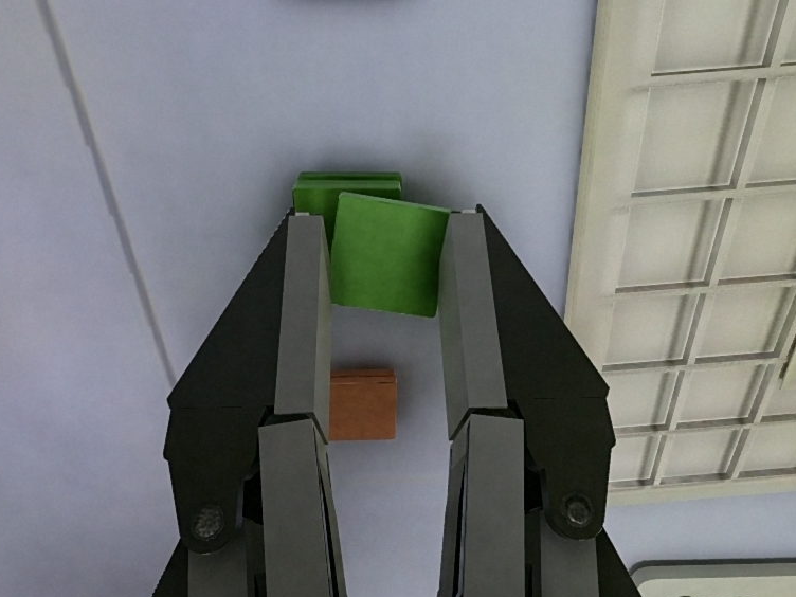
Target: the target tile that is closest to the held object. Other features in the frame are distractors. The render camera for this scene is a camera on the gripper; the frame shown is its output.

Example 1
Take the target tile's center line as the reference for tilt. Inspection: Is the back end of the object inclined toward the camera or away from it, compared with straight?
The back end is inclined 6° toward the camera.
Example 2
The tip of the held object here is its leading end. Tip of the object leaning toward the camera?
No
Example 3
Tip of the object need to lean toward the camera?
Yes
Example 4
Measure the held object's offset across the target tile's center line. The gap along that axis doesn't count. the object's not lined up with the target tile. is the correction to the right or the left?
to the left
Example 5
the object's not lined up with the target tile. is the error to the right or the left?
to the right
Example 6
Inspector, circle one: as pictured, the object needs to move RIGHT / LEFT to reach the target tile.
Left
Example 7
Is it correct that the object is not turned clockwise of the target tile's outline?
No
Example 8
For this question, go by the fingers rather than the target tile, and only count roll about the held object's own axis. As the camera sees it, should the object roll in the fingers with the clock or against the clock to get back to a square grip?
against the clock
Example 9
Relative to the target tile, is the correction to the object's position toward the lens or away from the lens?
Away from the lens
